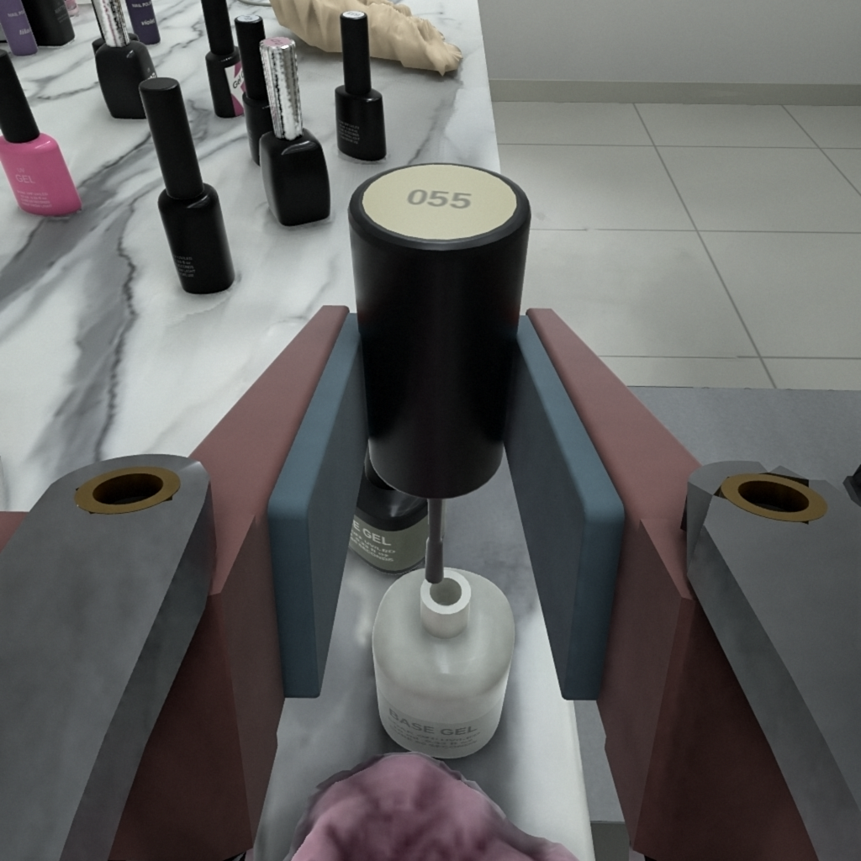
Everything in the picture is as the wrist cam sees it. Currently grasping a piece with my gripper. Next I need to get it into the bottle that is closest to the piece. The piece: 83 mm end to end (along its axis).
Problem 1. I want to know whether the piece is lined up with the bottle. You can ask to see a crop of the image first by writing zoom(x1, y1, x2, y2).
zoom(320, 420, 540, 640)
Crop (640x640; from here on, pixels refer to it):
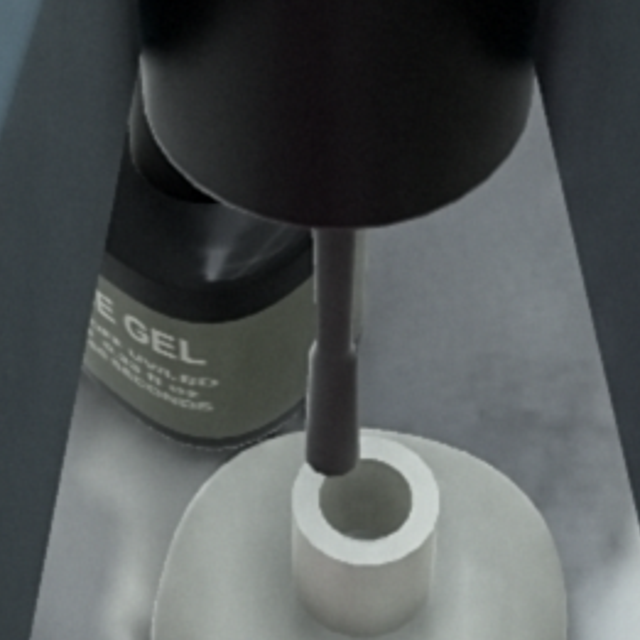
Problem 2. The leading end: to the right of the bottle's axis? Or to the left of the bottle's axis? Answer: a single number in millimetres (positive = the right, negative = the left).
-2.5
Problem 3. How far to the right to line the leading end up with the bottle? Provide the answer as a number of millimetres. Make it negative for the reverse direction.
2.5
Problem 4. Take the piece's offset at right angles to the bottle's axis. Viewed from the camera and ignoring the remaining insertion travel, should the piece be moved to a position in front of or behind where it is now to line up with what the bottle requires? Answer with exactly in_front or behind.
behind
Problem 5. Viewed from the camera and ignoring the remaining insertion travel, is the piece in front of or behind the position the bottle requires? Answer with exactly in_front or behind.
in_front
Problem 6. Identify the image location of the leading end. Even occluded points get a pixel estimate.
(332, 452)
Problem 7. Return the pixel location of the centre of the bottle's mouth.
(365, 499)
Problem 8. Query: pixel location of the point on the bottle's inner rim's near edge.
(364, 541)
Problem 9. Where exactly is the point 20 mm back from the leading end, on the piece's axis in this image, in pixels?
(334, 279)
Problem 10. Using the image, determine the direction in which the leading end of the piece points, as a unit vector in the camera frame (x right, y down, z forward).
[0.00, 0.70, 0.71]
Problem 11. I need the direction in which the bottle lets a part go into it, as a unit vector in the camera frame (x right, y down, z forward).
[-0.01, 0.70, 0.71]
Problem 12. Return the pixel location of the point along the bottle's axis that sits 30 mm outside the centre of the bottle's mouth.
(377, 251)
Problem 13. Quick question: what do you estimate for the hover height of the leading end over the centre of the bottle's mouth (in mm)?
11.2
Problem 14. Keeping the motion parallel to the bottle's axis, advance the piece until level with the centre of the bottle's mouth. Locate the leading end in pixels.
(330, 536)
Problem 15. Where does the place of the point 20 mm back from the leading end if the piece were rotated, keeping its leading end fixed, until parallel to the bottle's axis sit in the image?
(336, 278)
